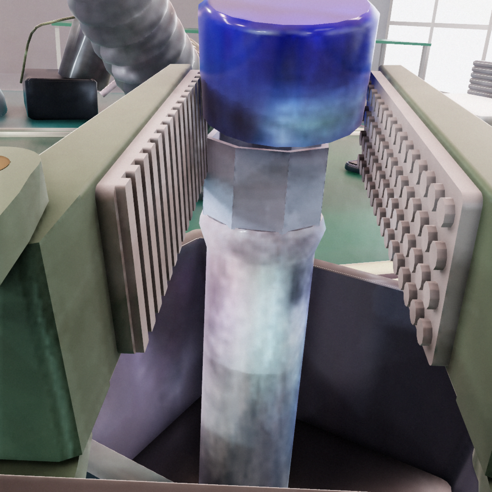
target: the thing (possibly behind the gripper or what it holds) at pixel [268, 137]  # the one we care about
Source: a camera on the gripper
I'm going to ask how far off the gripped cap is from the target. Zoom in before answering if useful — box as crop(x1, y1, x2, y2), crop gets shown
crop(140, 0, 400, 260)
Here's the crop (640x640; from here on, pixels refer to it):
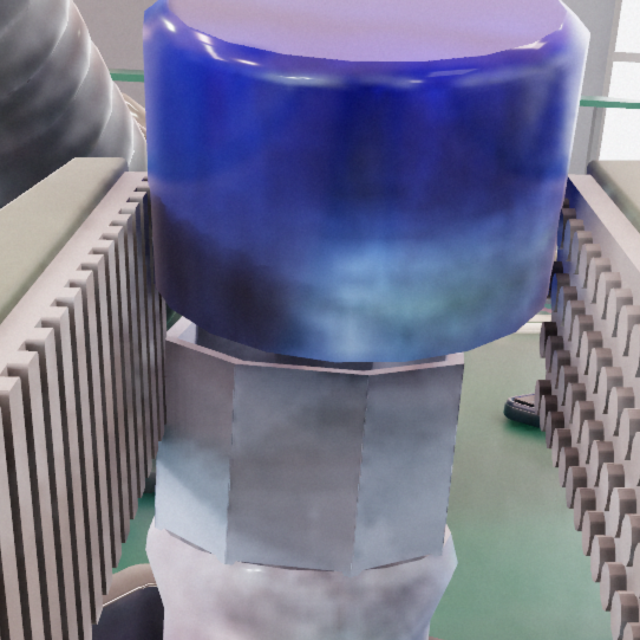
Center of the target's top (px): [316, 338]
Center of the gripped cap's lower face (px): [349, 267]
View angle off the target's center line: 79°
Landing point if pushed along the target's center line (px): [342, 351]
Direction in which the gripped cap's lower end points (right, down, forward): [-0.02, 0.78, 0.62]
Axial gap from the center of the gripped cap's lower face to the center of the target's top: 7.2 mm

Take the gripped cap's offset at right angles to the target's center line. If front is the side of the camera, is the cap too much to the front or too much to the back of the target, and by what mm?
Too much to the front, 4.9 mm.

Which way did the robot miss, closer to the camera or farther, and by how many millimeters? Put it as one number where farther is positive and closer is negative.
-4.9 mm
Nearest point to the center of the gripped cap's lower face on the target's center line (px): [322, 257]
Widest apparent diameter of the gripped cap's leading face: 398 px
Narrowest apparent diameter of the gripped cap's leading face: 170 px

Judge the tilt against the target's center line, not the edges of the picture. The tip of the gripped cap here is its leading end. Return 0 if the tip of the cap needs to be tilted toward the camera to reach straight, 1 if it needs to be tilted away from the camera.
0

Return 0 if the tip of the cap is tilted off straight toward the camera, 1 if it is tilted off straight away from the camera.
1
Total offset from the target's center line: 5.5 mm
